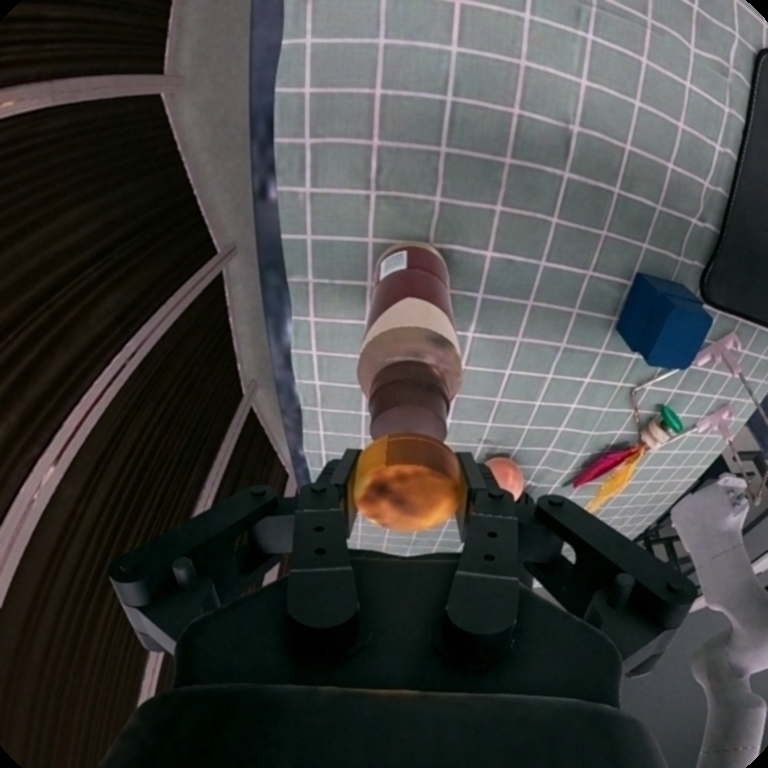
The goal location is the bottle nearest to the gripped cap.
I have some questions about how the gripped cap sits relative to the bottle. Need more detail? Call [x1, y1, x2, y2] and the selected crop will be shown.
[300, 340, 470, 510]
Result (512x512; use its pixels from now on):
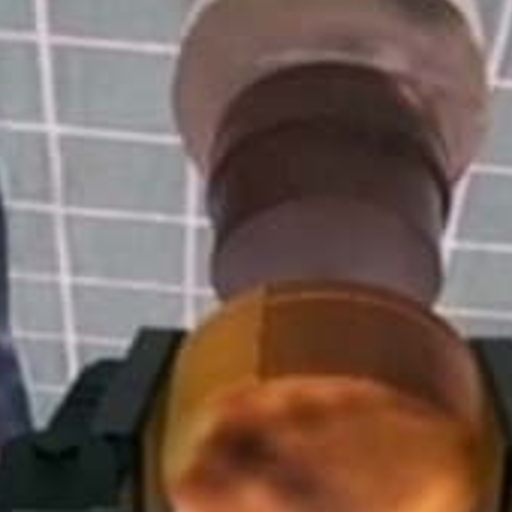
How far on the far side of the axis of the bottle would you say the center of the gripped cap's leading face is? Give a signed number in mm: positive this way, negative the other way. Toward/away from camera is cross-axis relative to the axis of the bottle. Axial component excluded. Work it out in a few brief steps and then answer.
Leading end at (325, 394), bottle at (326, 282)
Gap along the axis ≈ 22.5 mm
Pushed straight on, it lands at (328, 266)
Its miss has a component of 16.3 px toward the camera
Scale that way ≈ 4.54 px/mm
Offset = 16.3 / 4.54 = 3.6 mm
Final answer: -3.6
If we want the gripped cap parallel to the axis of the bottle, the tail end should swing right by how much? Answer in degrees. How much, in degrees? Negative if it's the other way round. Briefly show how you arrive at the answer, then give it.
Leading end at (325, 394)
10 mm back along its center line: (323, 450)
If it were straight, that would be at (324, 458)
The difference has a component of 0.9 px left
At about 8.06 px/mm, that's 0.9 / 8.06 = 0.1 mm
Its tail end leans asin(0.1 / 10) = 1° that way, so its leading end points right
Final answer: +1
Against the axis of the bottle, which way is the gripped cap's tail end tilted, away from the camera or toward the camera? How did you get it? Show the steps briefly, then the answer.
If it were straight, the gripped cap would be seen about 55° from end-on
It's seen about 45° from end-on
Its tail end leans 55 - 45 = 10° toward the camera, so its leading end points away from the camera
Final answer: Toward
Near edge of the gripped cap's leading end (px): (328, 276)
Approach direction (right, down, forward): [0.06, -0.66, 0.75]
